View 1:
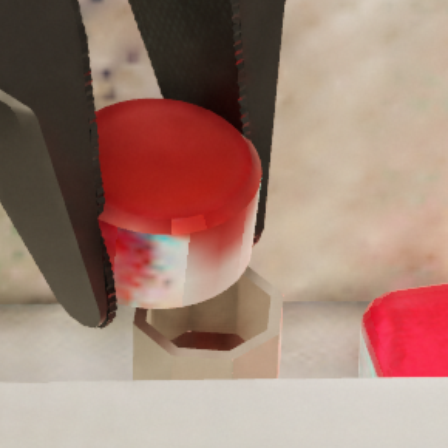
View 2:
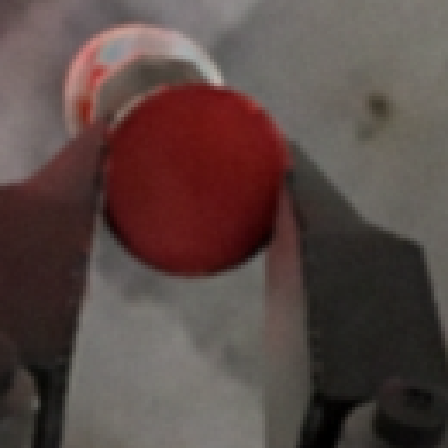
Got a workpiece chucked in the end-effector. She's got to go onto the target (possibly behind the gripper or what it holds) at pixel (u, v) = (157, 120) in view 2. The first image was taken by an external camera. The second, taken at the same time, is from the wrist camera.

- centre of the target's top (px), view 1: (208, 308)
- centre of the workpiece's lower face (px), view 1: (150, 243)
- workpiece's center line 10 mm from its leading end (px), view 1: (156, 176)
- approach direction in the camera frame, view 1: [-0.05, 0.78, 0.62]
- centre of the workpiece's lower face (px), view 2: (187, 175)
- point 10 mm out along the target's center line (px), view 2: (163, 128)
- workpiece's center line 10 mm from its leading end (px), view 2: (193, 181)
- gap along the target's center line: 8.4 mm
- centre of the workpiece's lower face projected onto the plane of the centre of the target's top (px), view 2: (181, 166)
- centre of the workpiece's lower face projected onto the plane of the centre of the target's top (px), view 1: (150, 298)

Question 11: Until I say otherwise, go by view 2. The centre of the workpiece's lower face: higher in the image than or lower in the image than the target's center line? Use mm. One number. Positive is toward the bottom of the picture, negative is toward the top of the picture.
+6.1

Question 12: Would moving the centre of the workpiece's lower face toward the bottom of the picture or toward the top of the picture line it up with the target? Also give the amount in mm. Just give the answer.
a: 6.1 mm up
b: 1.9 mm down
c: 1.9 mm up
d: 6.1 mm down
a

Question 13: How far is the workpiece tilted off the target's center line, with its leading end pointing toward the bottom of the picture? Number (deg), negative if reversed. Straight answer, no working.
+4

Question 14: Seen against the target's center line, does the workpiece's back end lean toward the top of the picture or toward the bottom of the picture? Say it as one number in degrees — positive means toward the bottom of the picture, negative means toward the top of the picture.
-4

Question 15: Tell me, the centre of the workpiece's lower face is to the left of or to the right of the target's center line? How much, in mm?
3.1 mm right

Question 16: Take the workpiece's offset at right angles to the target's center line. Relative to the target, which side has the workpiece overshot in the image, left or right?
Right
